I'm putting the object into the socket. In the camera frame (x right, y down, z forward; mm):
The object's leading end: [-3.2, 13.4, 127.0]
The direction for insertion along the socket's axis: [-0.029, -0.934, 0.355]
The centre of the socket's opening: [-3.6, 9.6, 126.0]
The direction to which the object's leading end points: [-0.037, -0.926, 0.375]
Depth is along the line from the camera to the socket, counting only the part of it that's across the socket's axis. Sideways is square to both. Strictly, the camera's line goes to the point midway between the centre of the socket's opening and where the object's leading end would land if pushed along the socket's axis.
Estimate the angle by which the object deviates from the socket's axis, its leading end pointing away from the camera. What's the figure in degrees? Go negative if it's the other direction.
1

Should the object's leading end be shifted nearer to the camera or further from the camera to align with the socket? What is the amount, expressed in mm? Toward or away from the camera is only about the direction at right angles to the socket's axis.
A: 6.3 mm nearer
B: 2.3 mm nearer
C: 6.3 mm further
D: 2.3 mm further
B

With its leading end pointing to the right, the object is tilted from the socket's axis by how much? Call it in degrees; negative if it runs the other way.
0
